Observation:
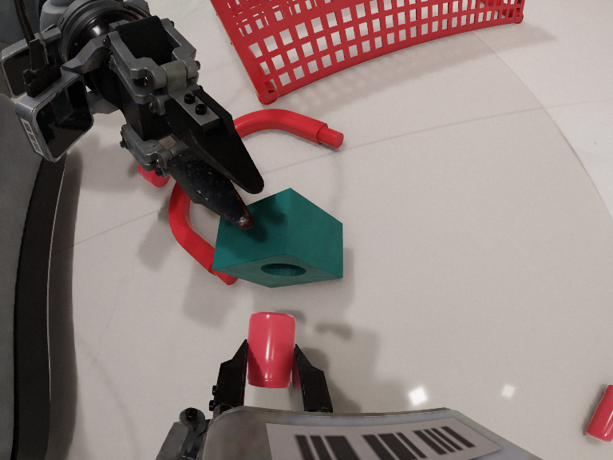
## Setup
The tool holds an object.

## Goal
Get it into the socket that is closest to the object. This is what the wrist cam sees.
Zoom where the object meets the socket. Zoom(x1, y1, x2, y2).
zoom(140, 210, 370, 440)
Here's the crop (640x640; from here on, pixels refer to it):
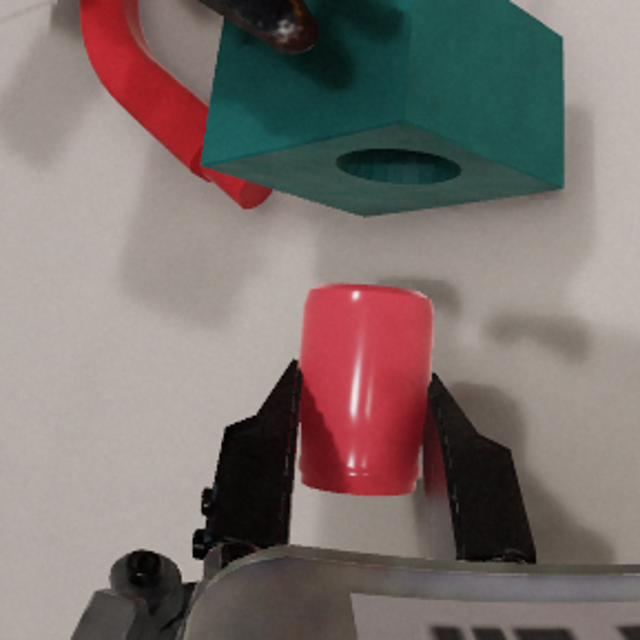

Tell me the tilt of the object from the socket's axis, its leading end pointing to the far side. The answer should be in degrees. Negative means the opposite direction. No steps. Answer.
-2.7
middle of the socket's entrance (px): [398, 167]
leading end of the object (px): [370, 289]
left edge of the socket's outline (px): [334, 162]
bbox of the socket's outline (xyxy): [335, 148, 462, 184]
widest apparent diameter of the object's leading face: 124 px
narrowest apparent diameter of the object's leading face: 10 px
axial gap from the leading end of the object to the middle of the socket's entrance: 28.5 mm
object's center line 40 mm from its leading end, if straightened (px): [359, 477]
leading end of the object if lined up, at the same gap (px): [390, 293]
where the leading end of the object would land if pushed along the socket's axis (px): [379, 159]
